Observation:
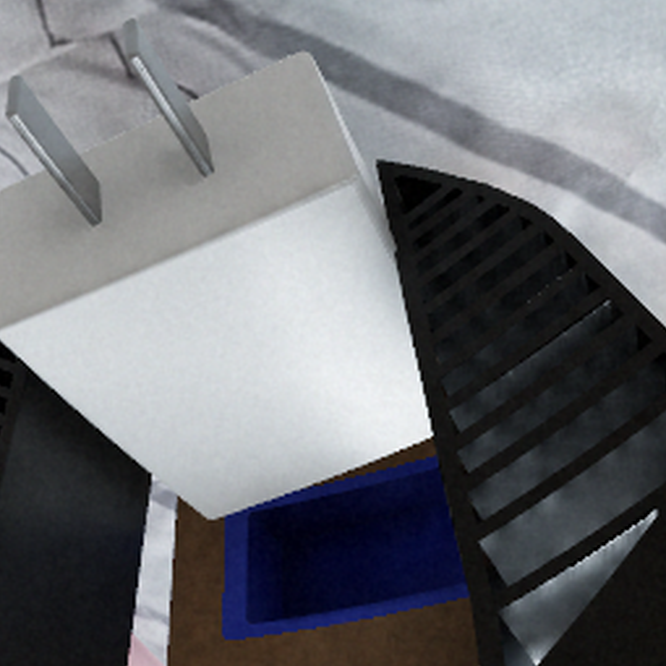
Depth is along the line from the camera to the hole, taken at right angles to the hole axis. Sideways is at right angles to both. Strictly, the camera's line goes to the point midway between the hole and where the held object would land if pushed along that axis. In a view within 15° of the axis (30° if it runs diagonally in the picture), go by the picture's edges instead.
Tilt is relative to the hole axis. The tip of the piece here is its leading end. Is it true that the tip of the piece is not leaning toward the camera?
Yes
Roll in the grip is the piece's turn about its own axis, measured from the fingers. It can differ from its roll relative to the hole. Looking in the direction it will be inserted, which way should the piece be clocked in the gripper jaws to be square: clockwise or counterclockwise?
Clockwise
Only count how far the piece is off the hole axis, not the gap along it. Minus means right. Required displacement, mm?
9.4 mm
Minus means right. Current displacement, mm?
-9.4 mm
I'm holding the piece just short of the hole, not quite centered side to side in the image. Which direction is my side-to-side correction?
Leftward.
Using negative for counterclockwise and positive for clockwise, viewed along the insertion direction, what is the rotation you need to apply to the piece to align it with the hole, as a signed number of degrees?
+9.8°
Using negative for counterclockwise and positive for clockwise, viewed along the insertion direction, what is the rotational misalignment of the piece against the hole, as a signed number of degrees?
-9.8°
